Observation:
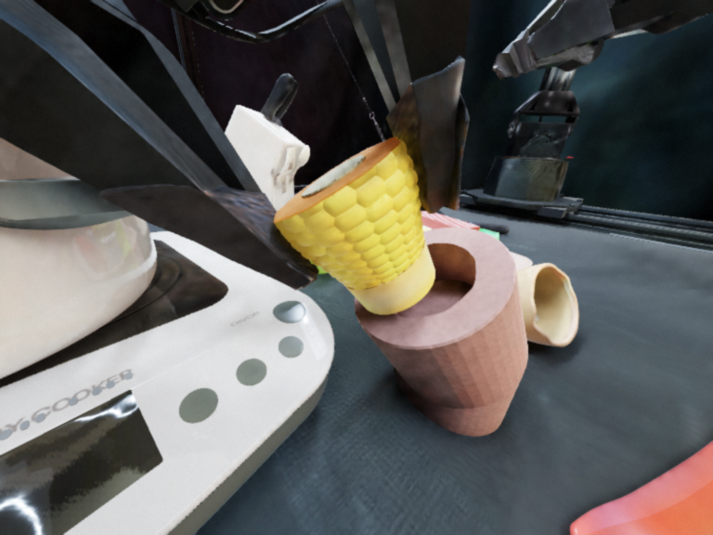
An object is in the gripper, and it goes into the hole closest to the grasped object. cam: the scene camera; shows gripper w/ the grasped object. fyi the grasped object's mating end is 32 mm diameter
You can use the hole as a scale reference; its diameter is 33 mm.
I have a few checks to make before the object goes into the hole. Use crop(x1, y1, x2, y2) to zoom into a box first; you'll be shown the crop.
crop(280, 150, 560, 430)
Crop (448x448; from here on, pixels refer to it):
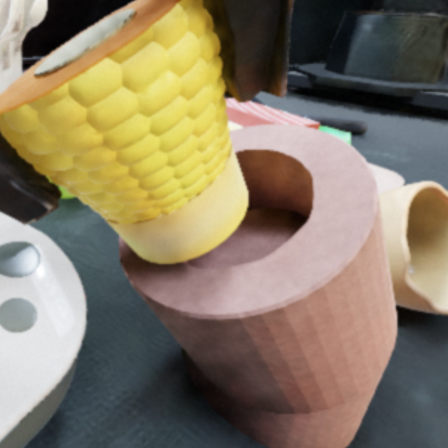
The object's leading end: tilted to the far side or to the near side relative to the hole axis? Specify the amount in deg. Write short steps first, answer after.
If it were straight, the object would be seen about 49° from end-on
It's seen about 54° from end-on
Its tail end leans 54 - 49 = 5° to the far side, so its leading end points to the near side
Answer: 5° to the near side
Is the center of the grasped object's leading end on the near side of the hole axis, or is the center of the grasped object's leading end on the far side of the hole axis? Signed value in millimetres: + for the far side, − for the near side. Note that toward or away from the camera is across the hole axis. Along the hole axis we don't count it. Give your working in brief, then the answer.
Leading end at (187, 216), hole at (227, 202)
Gap along the axis ≈ 2.3 mm
Pushed straight in, it lands at (191, 223)
Its miss has a component of 2.7 px to the near side
Scale that way ≈ 3.28 px/mm
Offset = 2.7 / 3.28 = 0.8 mm
Answer: -0.8
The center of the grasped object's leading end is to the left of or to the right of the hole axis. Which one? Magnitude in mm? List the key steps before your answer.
Leading end at (187, 216), hole at (227, 202)
Gap along the axis ≈ 2.3 mm
Pushed straight in, it lands at (191, 223)
Its miss has a component of 42.1 px left
Scale that way ≈ 4.87 px/mm
Offset = 42.1 / 4.87 = 8.6 mm
Answer: 8.6 mm left
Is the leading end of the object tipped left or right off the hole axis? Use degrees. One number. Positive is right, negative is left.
1
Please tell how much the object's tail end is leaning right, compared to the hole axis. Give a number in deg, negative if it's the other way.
-1
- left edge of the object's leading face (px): (132, 244)
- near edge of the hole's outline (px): (262, 258)
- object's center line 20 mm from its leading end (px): (141, 139)
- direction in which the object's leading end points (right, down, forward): [0.50, 0.74, 0.46]
